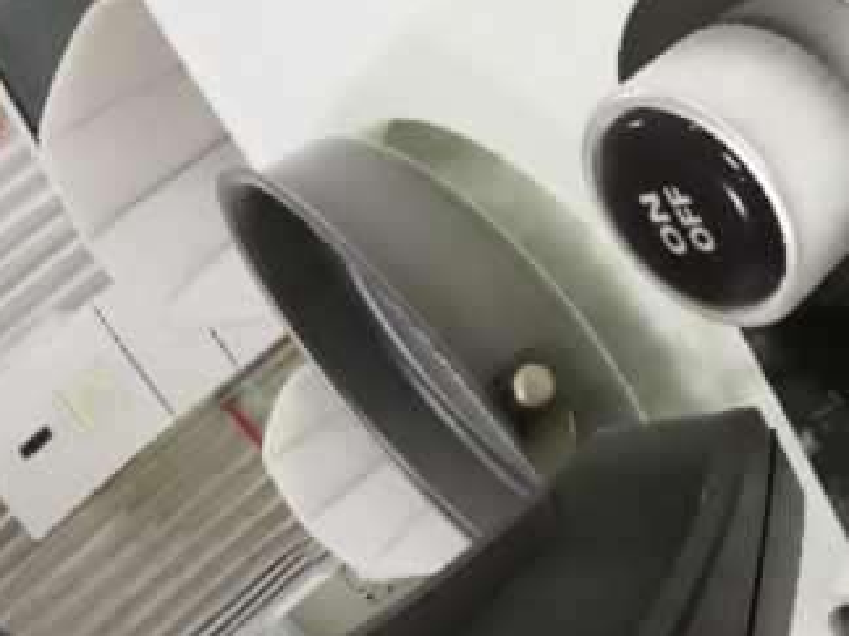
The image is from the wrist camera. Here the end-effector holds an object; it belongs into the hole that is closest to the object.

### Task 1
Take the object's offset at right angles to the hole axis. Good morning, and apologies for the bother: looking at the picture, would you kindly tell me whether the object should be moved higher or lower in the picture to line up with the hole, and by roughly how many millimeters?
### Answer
Lower, by 12.8 mm
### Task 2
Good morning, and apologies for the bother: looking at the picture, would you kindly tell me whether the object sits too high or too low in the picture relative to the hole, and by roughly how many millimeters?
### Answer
Too high, by 12.8 mm
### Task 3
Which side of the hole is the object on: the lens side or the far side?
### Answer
the far side
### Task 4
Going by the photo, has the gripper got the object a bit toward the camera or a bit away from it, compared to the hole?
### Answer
A bit away from the camera, 9.7 mm.
